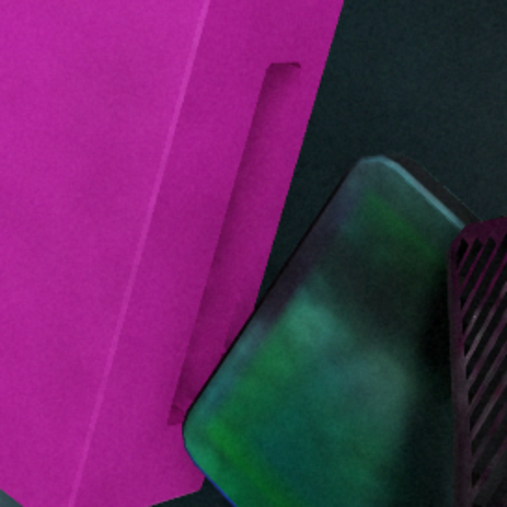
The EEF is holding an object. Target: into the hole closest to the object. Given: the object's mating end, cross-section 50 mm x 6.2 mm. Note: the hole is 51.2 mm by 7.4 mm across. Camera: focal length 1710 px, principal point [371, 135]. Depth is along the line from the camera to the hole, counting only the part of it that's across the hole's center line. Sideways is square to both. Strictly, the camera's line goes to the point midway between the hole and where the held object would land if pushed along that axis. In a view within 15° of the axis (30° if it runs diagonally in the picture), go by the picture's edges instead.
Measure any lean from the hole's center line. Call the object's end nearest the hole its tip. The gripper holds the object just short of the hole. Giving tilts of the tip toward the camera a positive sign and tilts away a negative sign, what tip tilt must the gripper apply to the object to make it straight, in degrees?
-12°
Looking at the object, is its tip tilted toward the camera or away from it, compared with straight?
toward
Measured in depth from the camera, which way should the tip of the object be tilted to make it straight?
Away from the camera
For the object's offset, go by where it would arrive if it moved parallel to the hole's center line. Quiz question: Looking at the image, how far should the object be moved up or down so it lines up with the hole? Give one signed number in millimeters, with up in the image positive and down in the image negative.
+2.0 mm
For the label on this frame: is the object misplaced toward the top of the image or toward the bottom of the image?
Bottom
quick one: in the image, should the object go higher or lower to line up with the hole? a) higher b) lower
a
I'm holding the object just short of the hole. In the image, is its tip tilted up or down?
Up
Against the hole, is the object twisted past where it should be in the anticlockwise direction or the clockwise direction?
clockwise
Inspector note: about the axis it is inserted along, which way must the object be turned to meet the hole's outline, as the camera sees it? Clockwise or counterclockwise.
counterclockwise
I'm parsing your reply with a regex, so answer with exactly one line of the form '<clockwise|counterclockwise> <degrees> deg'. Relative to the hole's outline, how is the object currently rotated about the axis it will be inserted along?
clockwise 3 deg
